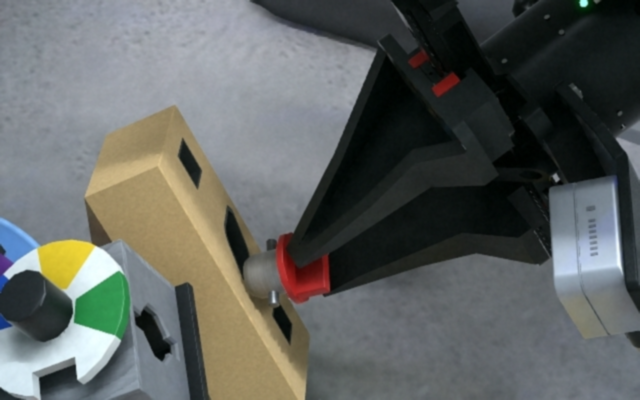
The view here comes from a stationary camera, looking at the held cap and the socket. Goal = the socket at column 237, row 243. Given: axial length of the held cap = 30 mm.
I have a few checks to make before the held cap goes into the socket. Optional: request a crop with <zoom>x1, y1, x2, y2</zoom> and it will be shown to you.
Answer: <zoom>150, 110, 430, 390</zoom>
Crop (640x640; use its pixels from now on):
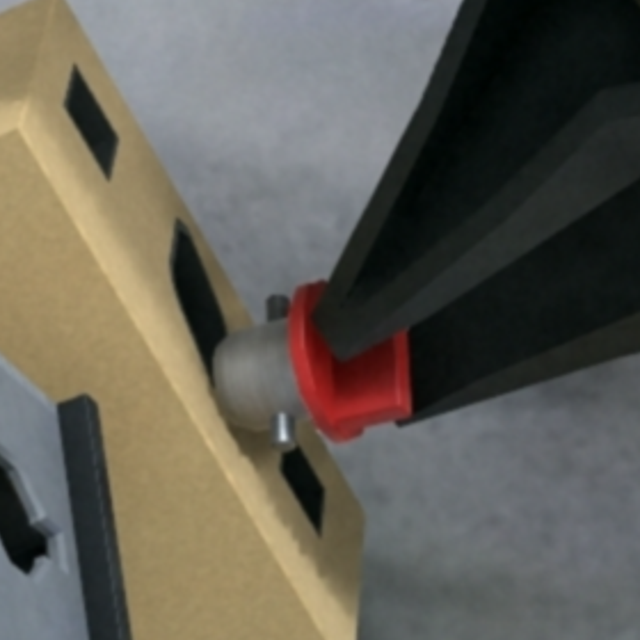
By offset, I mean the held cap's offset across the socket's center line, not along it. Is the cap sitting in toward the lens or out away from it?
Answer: in
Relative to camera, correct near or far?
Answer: Far
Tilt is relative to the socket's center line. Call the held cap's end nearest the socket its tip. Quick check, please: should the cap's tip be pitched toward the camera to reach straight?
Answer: Yes
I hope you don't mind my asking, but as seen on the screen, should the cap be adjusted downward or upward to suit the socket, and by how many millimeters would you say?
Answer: Upward, 13.7 mm
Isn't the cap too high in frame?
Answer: No
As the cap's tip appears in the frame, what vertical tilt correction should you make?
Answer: Tip tilted down
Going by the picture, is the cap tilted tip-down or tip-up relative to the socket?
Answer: tip-up
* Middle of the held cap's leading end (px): (230, 384)
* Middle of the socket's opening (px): (199, 306)
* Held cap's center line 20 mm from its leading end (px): (343, 358)
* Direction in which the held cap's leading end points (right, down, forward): [-0.92, 0.22, 0.33]
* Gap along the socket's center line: 1.9 mm
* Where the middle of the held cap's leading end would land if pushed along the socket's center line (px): (220, 388)
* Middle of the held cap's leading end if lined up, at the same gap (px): (210, 301)
